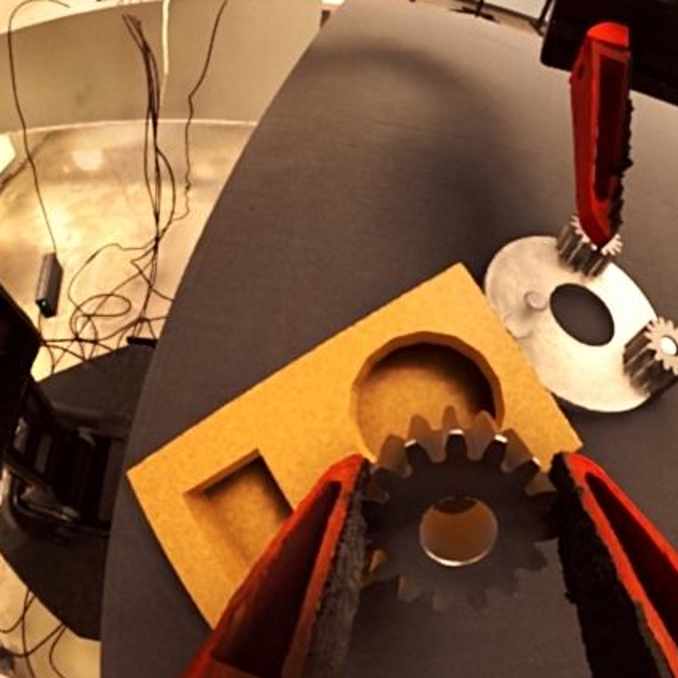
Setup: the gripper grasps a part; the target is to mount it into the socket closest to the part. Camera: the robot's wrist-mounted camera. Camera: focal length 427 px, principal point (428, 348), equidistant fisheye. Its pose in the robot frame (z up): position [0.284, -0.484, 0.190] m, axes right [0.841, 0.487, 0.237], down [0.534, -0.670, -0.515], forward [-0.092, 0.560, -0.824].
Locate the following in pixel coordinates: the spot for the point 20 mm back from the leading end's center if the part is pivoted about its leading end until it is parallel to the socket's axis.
(460, 498)
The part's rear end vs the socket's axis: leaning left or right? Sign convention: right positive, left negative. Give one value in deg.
-2
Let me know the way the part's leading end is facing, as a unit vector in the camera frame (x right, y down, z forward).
[0.01, -0.06, 1.00]
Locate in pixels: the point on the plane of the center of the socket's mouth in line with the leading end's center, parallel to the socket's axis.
(450, 483)
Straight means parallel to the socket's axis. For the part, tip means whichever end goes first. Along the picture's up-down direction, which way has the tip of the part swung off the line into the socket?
Upward
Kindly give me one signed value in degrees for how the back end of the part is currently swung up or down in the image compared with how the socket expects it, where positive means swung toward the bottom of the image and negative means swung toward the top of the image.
+15°
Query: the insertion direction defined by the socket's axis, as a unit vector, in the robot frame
[0.00, 0.40, -0.92]
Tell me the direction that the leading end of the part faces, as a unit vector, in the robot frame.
[-0.12, 0.60, -0.79]
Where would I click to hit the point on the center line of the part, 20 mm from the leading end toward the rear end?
(457, 521)
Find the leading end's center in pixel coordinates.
(452, 487)
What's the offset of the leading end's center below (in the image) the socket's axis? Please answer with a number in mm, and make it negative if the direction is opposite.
21.0
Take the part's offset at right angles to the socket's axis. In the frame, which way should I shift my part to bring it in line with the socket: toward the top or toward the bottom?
top
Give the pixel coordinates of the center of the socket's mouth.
(426, 407)
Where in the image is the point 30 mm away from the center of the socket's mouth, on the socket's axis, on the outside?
(429, 397)
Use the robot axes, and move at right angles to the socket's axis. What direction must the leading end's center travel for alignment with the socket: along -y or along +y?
+y
